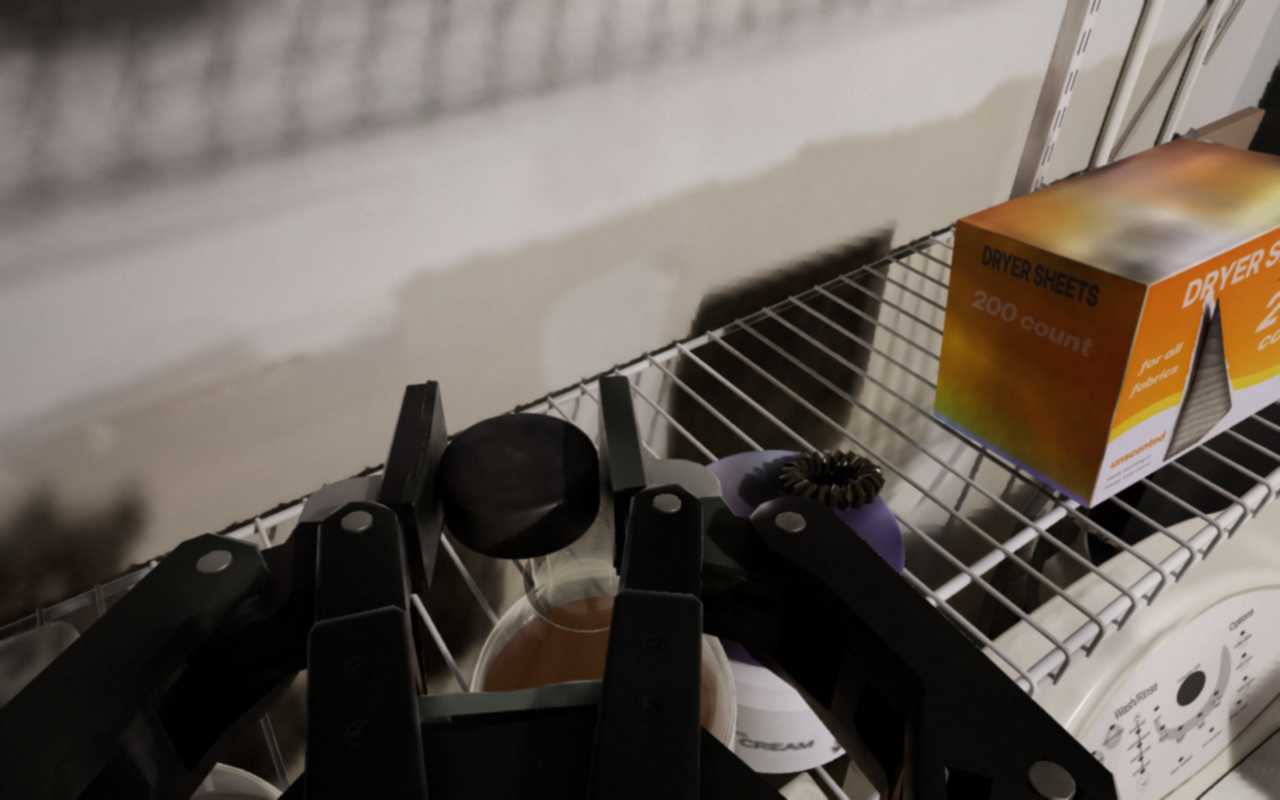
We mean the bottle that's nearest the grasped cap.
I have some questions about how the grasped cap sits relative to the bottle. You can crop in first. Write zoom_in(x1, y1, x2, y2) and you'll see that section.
zoom_in(300, 300, 720, 720)
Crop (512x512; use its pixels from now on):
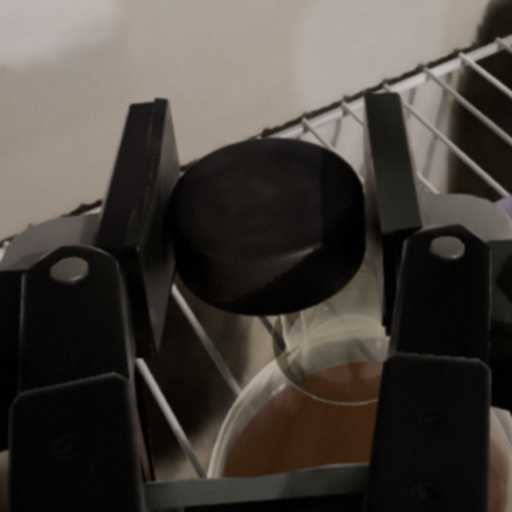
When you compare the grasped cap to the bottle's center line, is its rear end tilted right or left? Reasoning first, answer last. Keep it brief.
Leading end at x=271, y=247
10 mm back along its center line: x=267, y=199
If it were straight, that would be at x=264, y=202
The difference has a component of 3.6 px right
At about 6.58 px/mm, that's 3.6 / 6.58 = 0.5 mm
Its rear end leans asin(0.5 / 10) = 3° that way, so its leading end points left
Answer: Right
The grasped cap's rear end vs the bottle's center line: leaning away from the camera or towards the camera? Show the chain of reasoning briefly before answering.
Leading end at x=271, y=247
10 mm back along its center line: x=267, y=199
If it were straight, that would be at x=264, y=202
The difference has a component of 2.4 px away from the camera
At about 4.48 px/mm, that's 2.4 / 4.48 = 0.5 mm
Its rear end leans asin(0.5 / 10) = 3° that way, so its leading end points towards the camera
Answer: Away
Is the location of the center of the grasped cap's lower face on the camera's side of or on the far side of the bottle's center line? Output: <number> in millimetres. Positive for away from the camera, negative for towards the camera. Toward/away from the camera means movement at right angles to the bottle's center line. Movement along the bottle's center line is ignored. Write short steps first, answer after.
Leading end at x=271, y=247, bottle at x=349, y=286
Gap along the axis ≈ 14.0 mm
Pushed straight on, it lands at x=280, y=304
Its miss has a component of 7.0 px towards the camera
Scale that way ≈ 4.49 px/mm
Offset = 7.0 / 4.49 = 1.6 mm
Answer: -1.6
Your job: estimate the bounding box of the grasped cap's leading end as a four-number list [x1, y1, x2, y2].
[175, 187, 365, 317]
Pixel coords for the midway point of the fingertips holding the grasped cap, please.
x=269, y=143
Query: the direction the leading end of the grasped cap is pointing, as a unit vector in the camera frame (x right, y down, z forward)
[-0.03, 0.81, 0.59]
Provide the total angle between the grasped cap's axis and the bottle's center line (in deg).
4°
